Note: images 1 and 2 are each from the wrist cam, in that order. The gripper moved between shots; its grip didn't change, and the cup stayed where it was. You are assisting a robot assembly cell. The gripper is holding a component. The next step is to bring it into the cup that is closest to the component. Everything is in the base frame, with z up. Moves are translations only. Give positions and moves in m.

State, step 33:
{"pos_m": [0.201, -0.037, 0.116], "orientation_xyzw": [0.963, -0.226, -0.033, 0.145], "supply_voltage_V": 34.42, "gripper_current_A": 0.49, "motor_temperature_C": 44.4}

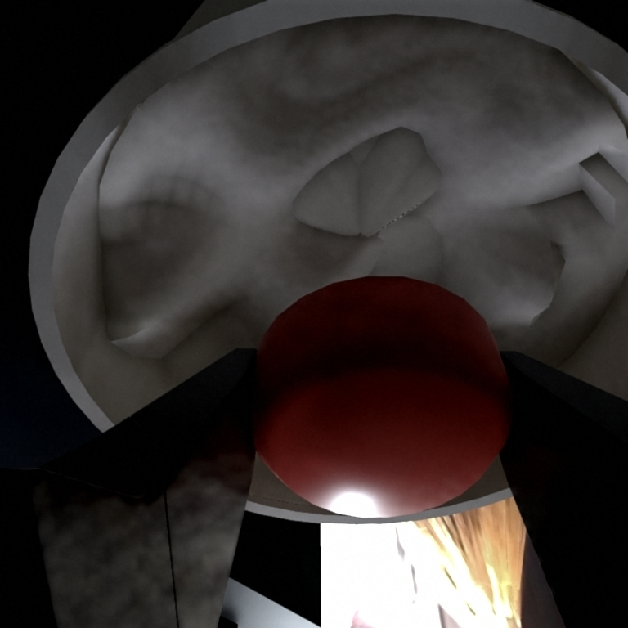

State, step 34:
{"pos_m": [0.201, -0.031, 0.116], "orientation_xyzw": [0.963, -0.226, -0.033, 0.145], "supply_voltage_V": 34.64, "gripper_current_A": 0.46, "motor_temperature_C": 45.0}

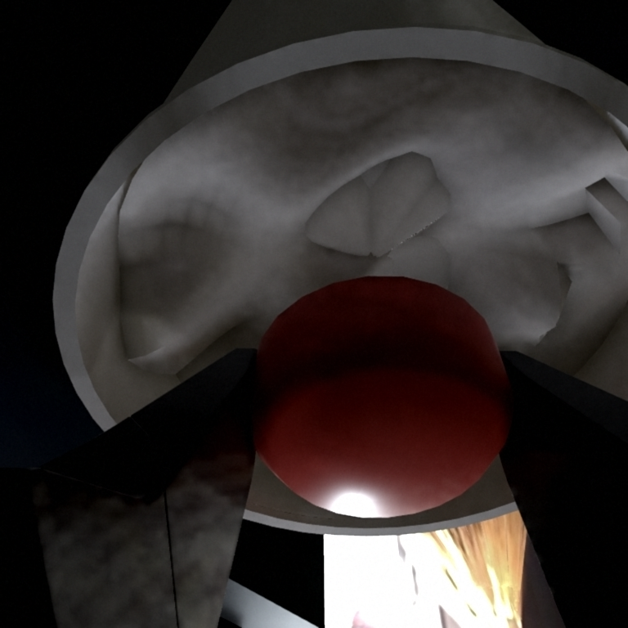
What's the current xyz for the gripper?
[0.201, -0.031, 0.116]
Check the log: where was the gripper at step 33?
[0.201, -0.037, 0.116]
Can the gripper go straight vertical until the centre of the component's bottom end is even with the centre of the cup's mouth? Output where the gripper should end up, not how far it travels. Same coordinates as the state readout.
[0.201, -0.031, 0.114]
